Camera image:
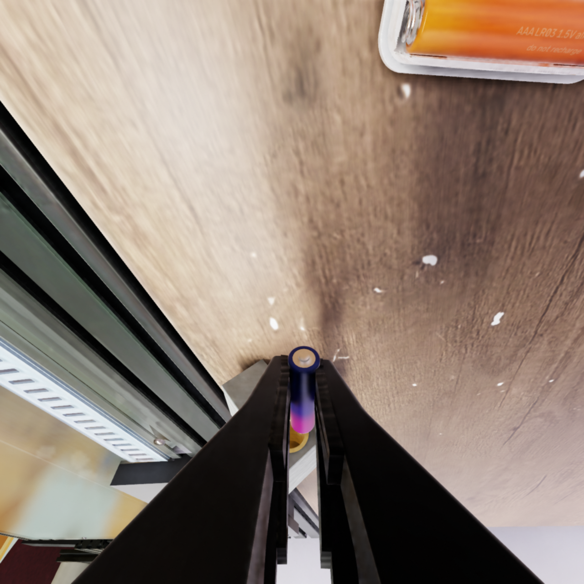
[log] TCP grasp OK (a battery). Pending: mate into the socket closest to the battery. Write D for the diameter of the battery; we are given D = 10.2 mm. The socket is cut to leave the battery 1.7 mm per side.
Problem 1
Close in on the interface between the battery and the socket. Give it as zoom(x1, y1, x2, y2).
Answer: zoom(260, 350, 390, 480)
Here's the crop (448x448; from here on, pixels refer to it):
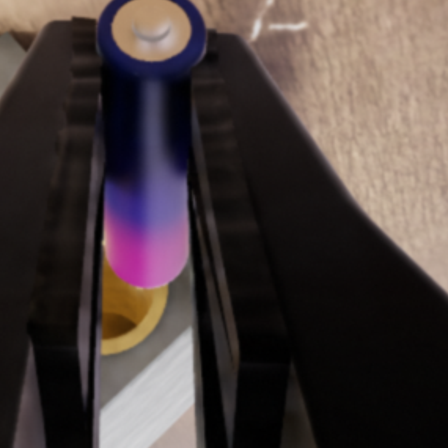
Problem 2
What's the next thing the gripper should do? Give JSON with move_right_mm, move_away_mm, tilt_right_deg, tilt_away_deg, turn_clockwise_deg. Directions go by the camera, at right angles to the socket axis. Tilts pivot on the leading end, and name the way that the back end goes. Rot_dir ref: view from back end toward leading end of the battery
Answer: {"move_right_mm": -5.5, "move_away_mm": 0.6, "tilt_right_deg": 0, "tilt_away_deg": -1, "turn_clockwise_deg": 0}
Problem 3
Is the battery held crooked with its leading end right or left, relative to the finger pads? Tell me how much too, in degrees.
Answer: 0°
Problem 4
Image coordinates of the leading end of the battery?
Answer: (146, 247)
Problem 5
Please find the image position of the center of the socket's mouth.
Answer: (102, 283)
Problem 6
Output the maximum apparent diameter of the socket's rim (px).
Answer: 109 px
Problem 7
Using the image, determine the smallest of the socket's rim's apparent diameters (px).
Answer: 104 px
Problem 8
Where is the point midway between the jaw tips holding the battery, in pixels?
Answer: (149, 84)
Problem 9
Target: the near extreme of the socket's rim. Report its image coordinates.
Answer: (102, 339)
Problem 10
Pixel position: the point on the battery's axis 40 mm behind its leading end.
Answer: (150, 50)
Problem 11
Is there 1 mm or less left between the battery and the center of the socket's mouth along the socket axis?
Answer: No
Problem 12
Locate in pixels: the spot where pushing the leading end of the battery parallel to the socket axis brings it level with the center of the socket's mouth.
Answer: (145, 287)
